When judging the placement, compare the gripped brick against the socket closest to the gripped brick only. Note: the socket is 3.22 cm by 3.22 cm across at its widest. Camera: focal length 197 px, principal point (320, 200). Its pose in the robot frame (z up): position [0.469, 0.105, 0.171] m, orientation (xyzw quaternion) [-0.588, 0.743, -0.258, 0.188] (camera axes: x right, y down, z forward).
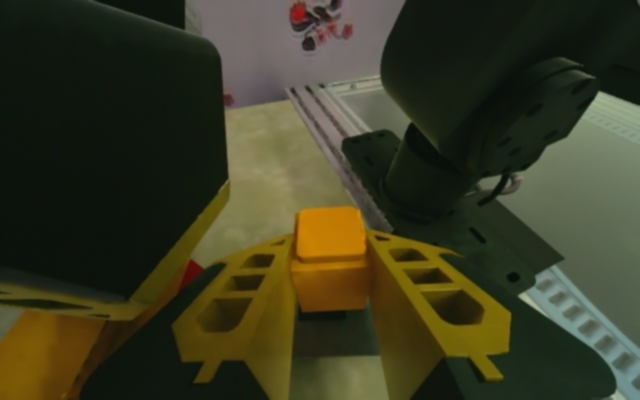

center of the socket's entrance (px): (322, 289)
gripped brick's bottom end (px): (331, 280)
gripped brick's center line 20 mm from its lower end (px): (330, 259)
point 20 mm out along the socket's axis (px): (324, 279)
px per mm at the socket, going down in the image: 1.8
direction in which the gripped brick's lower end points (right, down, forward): [0.05, 0.76, 0.64]

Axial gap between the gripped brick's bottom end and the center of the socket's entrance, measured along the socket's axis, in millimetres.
Can't tell exactly when looking along the axis: probably 7 to 21 mm. A side view would help.
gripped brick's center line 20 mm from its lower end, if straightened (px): (333, 268)
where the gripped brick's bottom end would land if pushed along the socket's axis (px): (329, 286)

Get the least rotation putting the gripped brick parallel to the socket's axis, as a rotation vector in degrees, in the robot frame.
[1, -13, 0]

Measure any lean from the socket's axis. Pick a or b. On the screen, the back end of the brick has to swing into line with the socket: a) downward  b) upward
a

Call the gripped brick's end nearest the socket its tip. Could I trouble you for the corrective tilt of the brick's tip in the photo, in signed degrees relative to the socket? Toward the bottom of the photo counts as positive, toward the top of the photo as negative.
-13°

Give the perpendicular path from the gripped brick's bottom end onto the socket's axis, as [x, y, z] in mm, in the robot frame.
[-0.6, 4.3, 0.0]

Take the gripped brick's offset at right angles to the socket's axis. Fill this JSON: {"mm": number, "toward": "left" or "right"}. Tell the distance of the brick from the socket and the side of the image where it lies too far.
{"mm": 4.1, "toward": "right"}

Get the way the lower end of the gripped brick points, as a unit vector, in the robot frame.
[-0.23, -0.02, -0.97]
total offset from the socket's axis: 4.4 mm
